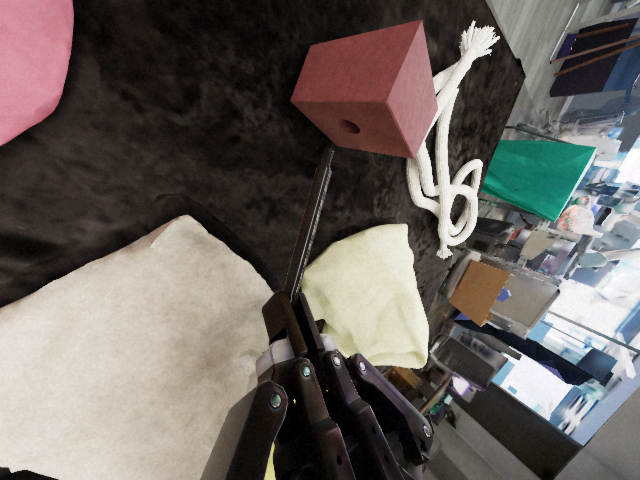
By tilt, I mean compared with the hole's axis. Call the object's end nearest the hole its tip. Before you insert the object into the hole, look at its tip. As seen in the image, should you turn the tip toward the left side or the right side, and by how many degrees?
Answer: The right side, 7 degrees
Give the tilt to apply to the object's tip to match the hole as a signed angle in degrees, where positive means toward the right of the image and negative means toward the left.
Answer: +7°
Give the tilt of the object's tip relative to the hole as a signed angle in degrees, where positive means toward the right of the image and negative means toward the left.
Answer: -7°
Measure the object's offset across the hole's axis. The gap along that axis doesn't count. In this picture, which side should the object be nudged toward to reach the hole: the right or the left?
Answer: It should be nudged toward the right.
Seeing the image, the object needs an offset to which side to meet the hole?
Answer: The right
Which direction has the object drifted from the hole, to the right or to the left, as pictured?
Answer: It has drifted to the left.
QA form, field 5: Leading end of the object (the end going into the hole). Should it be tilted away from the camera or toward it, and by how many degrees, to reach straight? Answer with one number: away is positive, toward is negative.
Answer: -9°
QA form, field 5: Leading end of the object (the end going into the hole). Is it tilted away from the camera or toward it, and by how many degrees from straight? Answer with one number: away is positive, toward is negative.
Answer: 9°
